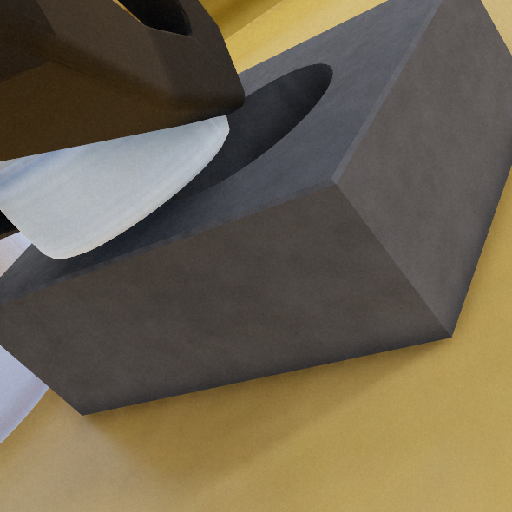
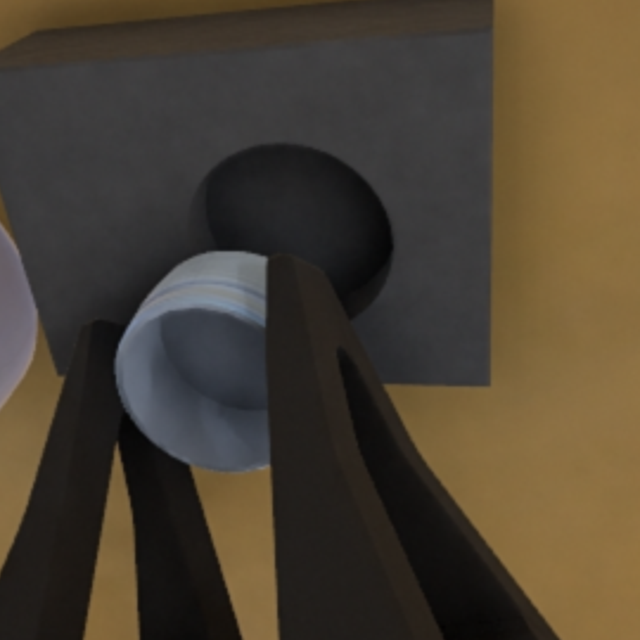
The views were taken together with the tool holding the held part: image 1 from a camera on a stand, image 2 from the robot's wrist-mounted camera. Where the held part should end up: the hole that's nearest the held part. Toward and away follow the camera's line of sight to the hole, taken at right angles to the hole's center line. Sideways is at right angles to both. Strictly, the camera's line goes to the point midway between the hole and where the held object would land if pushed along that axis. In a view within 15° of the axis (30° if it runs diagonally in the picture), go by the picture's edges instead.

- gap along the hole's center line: 3 mm
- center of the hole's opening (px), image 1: (243, 129)
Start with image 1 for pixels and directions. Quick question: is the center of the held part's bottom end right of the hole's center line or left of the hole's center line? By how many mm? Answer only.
left, 18 mm
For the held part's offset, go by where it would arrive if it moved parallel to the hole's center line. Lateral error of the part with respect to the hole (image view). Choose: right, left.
Left
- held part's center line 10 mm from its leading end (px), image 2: (226, 363)
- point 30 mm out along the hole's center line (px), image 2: (242, 344)
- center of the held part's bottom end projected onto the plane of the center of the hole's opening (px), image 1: (157, 205)
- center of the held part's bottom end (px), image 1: (145, 192)
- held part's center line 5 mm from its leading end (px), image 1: (122, 166)
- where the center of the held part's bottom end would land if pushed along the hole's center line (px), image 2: (246, 325)
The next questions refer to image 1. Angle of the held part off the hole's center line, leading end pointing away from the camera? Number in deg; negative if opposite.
-3
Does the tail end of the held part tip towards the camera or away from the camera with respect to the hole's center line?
away
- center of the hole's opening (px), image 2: (287, 244)
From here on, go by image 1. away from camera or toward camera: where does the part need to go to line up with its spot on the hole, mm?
away from camera, 4 mm
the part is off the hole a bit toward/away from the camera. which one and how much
toward, 4 mm
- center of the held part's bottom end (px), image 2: (243, 334)
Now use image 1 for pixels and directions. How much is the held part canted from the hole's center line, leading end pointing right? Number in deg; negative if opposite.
-2
